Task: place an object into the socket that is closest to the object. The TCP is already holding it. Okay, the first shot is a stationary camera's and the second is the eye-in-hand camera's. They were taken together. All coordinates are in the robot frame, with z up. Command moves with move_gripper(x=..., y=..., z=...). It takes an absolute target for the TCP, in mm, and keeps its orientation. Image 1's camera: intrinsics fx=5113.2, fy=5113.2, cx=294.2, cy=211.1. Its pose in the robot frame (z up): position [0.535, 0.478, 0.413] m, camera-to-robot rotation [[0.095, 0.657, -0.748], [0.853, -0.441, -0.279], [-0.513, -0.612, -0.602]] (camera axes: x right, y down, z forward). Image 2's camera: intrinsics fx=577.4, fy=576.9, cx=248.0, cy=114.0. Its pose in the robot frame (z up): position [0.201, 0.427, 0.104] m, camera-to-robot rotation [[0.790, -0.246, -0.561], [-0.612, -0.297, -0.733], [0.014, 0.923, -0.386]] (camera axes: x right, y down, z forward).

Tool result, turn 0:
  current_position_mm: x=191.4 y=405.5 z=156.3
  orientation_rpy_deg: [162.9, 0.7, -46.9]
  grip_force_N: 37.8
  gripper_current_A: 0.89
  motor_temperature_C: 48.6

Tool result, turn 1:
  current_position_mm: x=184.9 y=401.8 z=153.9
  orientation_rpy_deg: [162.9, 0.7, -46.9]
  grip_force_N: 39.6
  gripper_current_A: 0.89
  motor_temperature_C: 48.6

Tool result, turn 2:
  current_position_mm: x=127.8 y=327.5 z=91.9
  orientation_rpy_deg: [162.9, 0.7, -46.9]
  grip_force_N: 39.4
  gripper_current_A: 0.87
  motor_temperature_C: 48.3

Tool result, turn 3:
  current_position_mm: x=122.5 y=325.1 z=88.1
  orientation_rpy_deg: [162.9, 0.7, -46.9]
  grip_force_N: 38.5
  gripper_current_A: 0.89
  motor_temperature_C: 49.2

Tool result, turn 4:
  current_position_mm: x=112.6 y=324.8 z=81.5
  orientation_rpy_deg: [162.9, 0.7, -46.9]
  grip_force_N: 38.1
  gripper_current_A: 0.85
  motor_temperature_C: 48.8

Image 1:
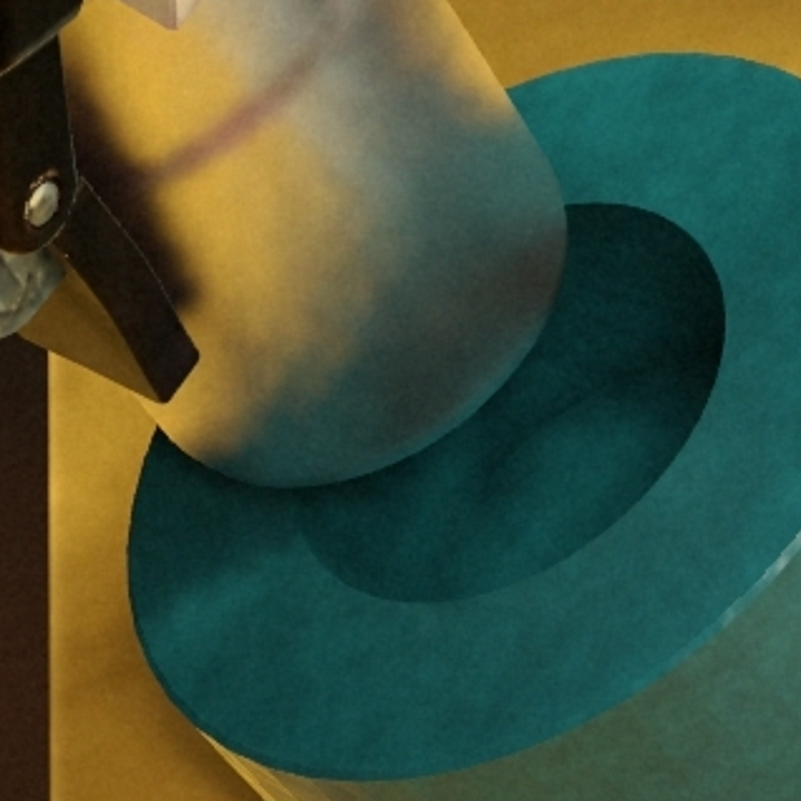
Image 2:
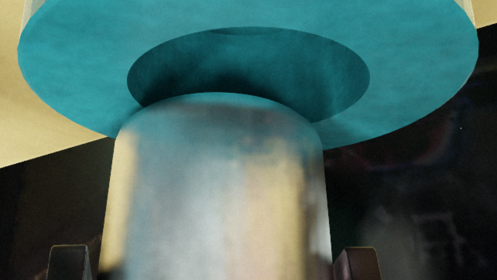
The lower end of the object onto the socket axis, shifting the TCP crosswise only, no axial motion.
move_gripper(x=132.6, y=338.2, z=81.5)
